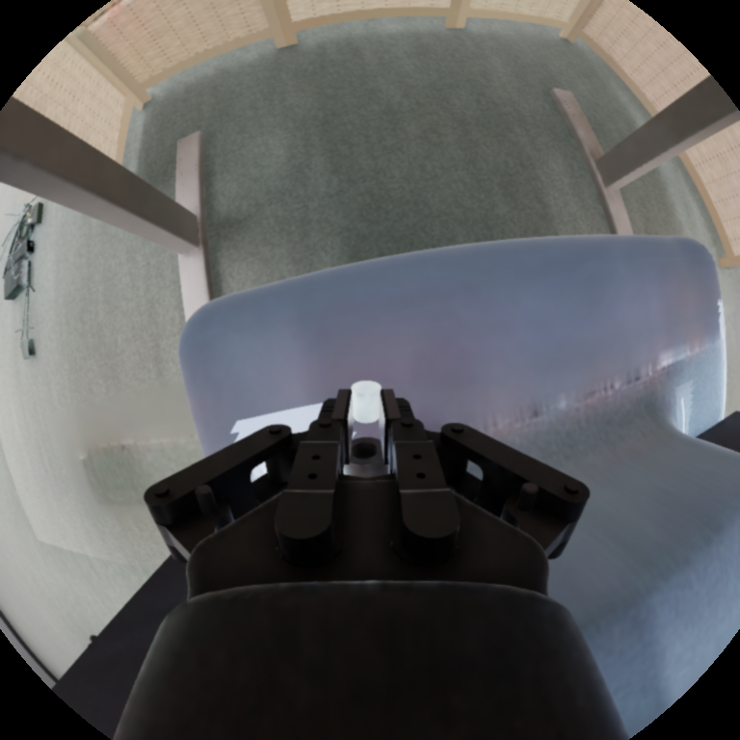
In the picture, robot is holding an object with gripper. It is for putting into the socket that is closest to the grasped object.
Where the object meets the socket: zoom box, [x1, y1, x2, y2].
[300, 360, 430, 490]
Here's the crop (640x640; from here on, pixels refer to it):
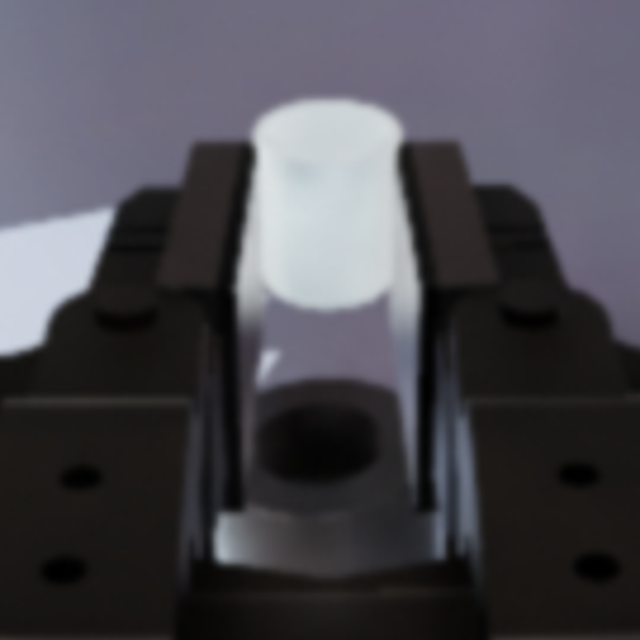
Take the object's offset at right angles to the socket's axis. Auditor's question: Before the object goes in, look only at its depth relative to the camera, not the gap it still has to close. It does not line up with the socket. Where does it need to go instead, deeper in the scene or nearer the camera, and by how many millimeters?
Deeper in the scene, 3.7 mm
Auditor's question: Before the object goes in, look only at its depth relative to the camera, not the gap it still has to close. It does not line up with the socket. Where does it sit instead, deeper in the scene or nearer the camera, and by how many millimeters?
Nearer the camera, 3.7 mm
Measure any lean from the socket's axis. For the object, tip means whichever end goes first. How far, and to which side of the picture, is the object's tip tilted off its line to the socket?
3.7° to the left
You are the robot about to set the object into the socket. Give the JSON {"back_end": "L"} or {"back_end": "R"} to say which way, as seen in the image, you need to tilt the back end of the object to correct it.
{"back_end": "L"}
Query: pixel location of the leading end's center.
(328, 279)
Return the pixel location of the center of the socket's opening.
(318, 442)
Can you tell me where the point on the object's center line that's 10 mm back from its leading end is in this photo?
(328, 194)
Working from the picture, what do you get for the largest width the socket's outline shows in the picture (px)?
134 px
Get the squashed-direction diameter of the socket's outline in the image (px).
80 px
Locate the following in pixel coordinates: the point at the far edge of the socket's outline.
(314, 403)
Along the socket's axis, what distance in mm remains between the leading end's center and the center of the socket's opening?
24.2 mm
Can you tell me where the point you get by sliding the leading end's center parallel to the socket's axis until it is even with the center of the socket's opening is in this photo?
(343, 460)
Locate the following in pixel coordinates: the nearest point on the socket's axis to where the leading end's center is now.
(301, 263)
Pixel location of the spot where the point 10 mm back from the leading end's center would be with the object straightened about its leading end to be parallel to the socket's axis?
(321, 195)
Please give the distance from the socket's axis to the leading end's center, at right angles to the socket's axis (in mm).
4.6 mm
